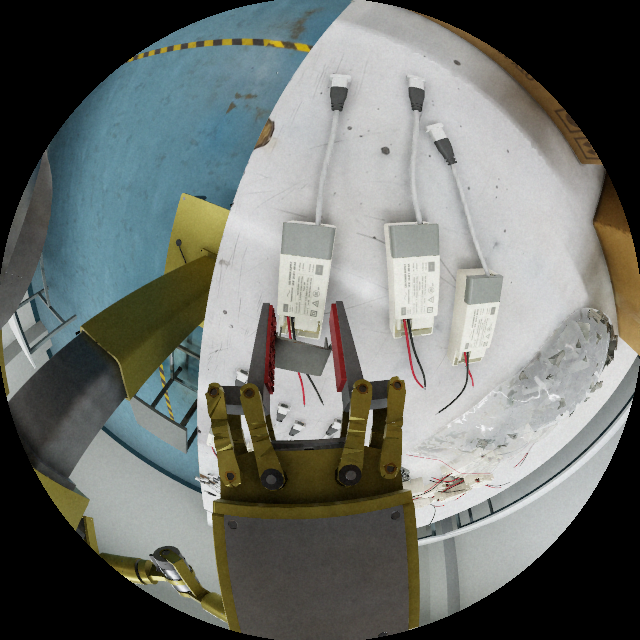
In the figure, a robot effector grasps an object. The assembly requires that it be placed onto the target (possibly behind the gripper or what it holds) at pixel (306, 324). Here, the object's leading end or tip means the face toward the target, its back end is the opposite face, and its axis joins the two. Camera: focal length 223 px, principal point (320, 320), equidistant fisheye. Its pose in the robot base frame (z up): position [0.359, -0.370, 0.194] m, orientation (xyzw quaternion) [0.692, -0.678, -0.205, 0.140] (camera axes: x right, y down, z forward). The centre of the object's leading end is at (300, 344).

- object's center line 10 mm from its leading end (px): (300, 351)
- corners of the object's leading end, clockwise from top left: (280, 326), (327, 337), (318, 359), (274, 350)
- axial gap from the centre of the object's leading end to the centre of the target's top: 30.8 mm
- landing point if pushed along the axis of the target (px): (306, 324)
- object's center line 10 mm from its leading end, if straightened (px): (298, 351)
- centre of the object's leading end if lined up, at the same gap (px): (300, 344)
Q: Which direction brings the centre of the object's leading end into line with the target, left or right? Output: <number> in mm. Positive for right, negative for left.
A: -0.2
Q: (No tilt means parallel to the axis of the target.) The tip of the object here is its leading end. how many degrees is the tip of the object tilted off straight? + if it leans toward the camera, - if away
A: -4°
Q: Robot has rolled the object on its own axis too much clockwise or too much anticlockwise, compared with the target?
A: clockwise
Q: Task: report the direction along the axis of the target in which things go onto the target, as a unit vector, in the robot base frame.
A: [0.00, 0.00, -1.00]
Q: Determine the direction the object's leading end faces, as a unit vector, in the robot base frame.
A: [-0.03, 0.17, -0.98]
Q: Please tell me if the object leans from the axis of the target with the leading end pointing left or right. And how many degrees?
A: 9° left
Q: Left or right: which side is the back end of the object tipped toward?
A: Right
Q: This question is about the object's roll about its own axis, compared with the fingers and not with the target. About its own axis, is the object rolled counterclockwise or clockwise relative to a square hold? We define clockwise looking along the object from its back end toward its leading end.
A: clockwise
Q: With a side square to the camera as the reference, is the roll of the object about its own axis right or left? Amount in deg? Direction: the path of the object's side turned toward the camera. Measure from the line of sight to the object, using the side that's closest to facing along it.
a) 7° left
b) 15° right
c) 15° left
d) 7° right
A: b
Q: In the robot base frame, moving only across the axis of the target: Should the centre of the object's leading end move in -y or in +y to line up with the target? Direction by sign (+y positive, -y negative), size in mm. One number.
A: 0.2
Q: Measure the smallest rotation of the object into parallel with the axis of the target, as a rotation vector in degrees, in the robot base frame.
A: [-10, -1, 0]
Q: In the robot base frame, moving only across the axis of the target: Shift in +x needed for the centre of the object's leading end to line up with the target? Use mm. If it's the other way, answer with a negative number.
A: 0.0
